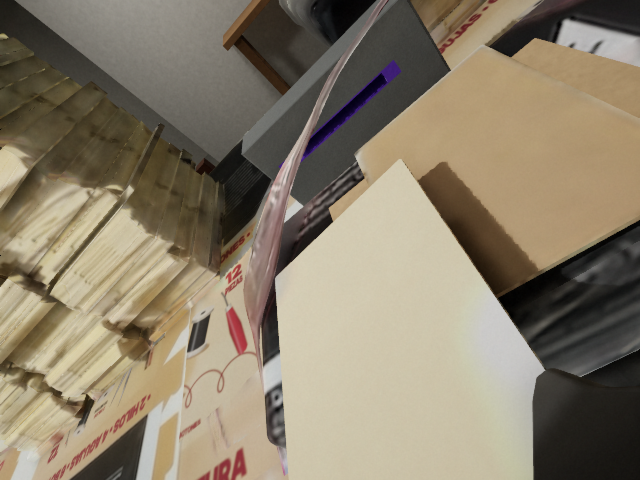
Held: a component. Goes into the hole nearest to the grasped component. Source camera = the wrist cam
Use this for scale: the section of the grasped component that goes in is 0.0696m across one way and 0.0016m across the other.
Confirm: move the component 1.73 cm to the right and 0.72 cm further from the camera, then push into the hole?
Not yet. Twist the component 6.1° clockwise, as seen from its back end. Then make that move, and push it straight in.

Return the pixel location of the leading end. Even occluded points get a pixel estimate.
[332, 224]

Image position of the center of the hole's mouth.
[335, 122]

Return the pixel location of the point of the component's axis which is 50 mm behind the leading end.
[363, 335]

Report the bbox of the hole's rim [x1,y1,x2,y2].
[288, 72, 388, 165]

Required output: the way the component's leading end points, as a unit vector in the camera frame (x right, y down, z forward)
[-0.14, -0.64, 0.76]

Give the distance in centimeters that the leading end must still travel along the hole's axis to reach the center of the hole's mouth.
10.45 cm

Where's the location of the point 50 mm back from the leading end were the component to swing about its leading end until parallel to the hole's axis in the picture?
[361, 334]

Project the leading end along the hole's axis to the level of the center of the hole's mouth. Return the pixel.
[305, 121]
